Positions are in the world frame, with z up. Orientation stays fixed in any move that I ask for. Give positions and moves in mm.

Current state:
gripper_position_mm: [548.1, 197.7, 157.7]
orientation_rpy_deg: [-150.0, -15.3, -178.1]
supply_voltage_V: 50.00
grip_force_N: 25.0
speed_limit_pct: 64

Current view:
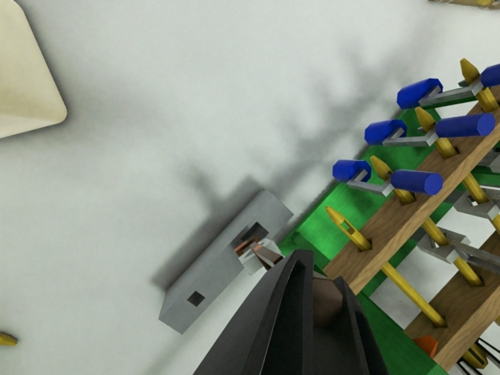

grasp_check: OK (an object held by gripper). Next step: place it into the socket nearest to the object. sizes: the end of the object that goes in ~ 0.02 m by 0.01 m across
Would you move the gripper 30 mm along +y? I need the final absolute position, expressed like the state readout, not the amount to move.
[548.1, 227.7, 157.7]
